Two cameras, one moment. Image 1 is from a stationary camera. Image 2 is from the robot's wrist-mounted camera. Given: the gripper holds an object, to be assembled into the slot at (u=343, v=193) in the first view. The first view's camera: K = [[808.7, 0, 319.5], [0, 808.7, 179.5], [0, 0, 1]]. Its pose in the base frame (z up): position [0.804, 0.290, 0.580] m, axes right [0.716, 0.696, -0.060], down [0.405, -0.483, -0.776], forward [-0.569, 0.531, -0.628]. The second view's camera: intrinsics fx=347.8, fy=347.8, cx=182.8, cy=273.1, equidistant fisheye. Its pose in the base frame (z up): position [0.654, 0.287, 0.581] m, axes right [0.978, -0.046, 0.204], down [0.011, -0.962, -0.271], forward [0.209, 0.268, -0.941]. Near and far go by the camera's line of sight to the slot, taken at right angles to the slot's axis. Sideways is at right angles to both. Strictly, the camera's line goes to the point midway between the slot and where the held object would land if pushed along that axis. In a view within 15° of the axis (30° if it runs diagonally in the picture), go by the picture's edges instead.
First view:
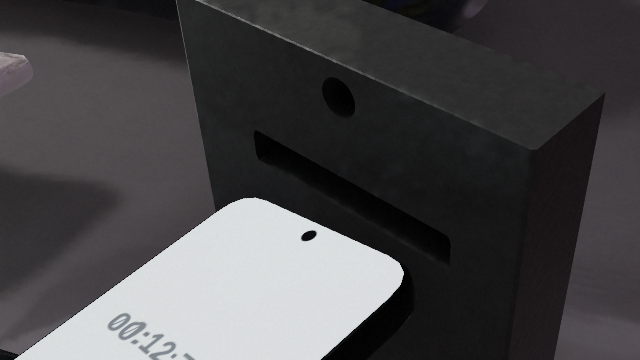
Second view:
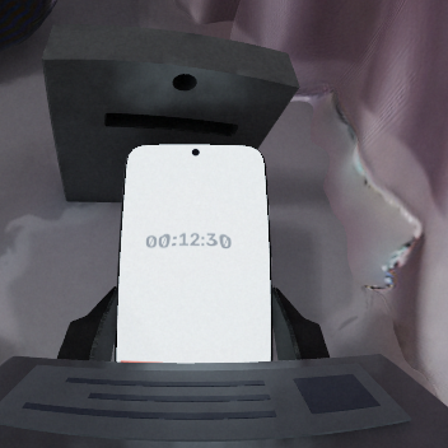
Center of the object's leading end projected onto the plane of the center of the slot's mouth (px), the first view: (373, 204)
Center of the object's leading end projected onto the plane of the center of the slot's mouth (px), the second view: (193, 123)
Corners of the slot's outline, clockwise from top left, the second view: (104, 112), (239, 125), (233, 137), (103, 126)
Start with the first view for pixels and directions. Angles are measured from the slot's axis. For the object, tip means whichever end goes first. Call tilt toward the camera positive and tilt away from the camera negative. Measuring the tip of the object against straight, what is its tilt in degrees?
+6°
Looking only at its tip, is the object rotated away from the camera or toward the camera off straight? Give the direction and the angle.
Toward the camera, 6°
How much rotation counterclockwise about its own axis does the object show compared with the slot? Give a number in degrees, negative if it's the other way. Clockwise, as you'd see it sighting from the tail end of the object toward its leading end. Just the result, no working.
14
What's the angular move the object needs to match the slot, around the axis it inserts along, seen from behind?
14 degrees clockwise
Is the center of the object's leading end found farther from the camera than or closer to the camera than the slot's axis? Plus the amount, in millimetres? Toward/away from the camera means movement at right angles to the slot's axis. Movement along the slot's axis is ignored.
Closer, 8.9 mm
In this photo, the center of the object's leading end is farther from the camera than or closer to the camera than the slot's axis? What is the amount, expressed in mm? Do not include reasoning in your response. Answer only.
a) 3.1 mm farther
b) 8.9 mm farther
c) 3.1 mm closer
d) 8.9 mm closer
d
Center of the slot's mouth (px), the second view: (172, 123)
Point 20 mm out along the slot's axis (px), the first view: (291, 231)
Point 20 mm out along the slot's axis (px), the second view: (173, 153)
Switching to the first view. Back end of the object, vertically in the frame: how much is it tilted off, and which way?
2°, down
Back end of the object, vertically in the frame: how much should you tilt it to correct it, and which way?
2°, up
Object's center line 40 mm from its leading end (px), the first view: (209, 335)
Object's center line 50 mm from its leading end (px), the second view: (195, 240)
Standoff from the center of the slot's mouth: 16.4 mm
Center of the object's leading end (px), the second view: (195, 146)
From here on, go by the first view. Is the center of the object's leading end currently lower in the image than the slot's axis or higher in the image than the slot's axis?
Lower
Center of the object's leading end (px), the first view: (331, 236)
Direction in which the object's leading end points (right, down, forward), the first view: [0.72, -0.55, 0.44]
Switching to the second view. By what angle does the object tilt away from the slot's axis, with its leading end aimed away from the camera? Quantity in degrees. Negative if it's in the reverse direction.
-5
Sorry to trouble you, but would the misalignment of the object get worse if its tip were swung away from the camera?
No
